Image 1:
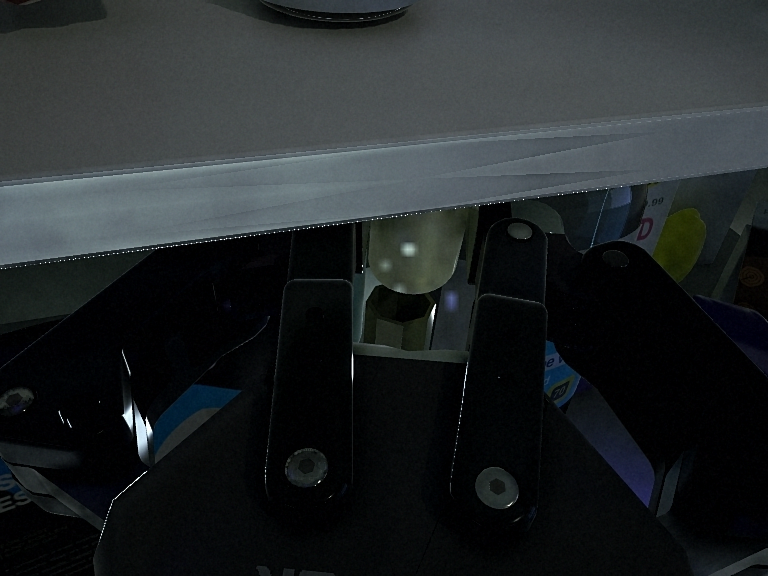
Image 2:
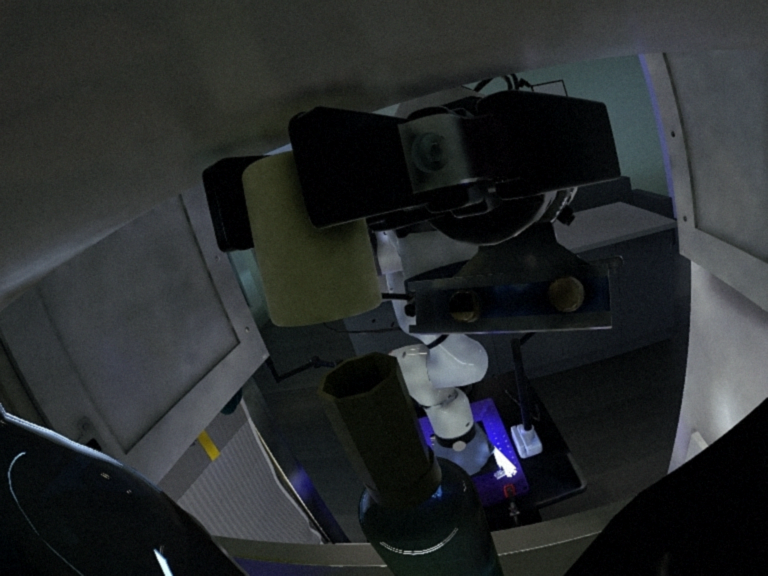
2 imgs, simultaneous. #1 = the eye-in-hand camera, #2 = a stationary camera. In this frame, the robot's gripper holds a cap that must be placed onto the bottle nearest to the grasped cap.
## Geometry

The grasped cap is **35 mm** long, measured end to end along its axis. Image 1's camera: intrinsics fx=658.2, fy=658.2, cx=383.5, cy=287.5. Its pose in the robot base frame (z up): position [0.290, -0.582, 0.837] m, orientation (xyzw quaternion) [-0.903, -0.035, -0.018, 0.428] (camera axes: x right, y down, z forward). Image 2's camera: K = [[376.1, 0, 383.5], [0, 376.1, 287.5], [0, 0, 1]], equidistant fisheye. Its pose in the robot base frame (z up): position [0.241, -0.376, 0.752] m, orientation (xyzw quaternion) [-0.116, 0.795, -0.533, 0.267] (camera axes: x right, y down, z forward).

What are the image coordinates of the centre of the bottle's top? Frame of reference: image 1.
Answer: [400, 302]
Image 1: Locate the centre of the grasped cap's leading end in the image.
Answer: [412, 260]
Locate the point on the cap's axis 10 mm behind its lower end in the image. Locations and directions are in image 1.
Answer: [415, 237]
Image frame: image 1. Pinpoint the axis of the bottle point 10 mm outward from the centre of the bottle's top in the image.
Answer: [403, 276]
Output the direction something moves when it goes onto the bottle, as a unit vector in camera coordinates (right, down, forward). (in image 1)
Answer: [-0.06, 0.77, 0.63]
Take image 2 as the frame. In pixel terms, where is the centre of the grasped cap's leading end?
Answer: [327, 314]
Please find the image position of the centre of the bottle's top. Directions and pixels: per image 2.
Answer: [357, 374]
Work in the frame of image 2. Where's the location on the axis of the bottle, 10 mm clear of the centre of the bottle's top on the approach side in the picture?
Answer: [342, 338]
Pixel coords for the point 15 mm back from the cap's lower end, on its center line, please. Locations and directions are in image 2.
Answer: [315, 248]
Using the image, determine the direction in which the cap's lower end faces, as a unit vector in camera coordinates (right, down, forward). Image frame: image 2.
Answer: [0.17, 0.98, 0.10]
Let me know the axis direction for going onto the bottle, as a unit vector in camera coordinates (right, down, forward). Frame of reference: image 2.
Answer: [0.30, 0.91, 0.29]
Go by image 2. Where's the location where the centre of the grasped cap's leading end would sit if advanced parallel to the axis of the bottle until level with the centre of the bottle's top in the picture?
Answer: [351, 373]
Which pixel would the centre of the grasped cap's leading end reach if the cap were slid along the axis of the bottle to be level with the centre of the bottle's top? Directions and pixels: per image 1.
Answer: [407, 303]
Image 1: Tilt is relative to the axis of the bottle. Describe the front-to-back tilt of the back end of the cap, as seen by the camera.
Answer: Leaning toward the camera
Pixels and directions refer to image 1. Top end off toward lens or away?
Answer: toward
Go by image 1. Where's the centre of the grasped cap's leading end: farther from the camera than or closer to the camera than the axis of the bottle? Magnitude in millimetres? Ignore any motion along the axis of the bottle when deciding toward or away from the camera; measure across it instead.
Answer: 0.3 mm closer
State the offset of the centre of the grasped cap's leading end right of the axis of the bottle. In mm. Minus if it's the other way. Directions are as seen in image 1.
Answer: +2.0
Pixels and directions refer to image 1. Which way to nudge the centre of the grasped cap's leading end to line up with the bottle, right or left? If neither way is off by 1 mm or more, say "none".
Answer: Left
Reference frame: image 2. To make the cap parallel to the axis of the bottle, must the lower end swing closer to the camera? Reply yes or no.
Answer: No
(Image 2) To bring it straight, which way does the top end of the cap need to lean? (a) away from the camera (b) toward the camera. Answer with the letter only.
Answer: b
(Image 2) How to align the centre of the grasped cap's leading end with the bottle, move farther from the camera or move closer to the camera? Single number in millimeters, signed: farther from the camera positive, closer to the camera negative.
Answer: -1.6
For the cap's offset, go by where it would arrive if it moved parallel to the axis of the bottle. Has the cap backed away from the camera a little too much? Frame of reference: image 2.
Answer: Yes
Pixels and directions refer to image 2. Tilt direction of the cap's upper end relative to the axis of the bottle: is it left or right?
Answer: Right
